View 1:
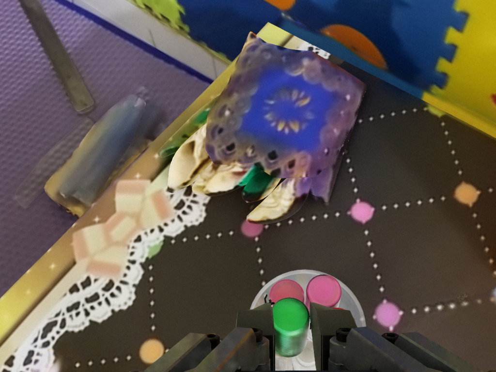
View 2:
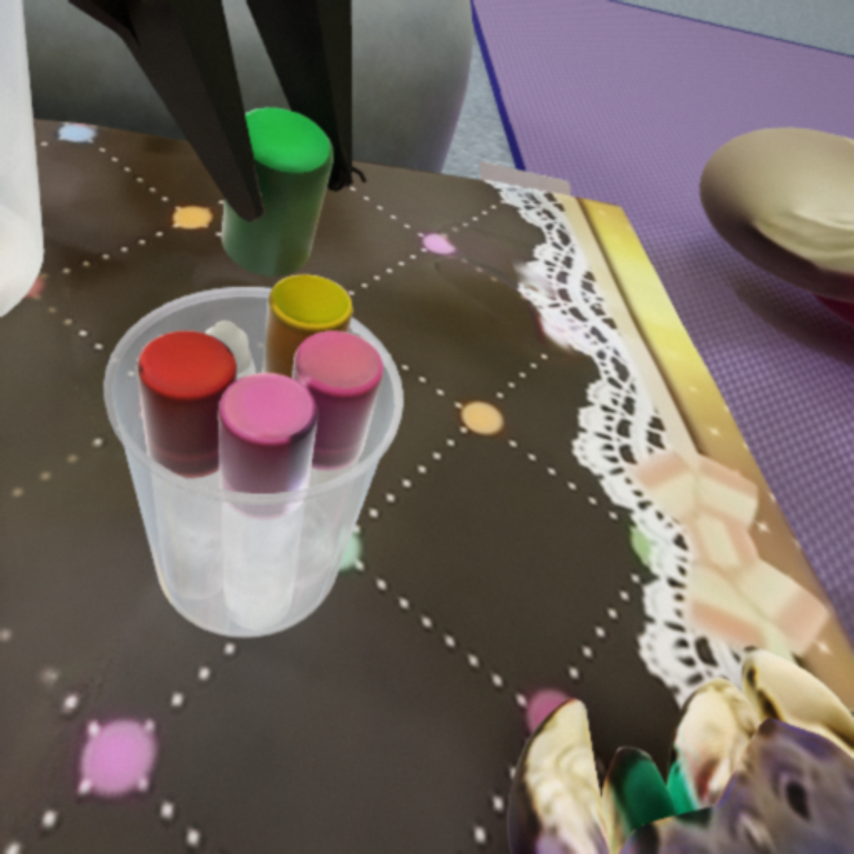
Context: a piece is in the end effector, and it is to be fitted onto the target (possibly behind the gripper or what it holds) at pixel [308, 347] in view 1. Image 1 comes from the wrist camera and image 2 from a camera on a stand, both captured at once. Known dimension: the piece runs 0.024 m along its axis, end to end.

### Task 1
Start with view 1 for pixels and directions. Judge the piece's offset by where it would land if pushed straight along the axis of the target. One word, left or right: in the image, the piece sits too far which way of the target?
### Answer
left
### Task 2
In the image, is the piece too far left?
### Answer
Yes
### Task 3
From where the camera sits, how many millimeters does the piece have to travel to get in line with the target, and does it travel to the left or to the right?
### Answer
9 mm, to the right
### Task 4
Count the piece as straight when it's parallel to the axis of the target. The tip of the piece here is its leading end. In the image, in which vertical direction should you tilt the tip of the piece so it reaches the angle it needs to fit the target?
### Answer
Up
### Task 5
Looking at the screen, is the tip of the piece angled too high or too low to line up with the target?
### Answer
Too low
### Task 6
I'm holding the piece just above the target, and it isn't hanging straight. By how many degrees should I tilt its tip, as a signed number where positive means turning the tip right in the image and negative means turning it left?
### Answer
3°
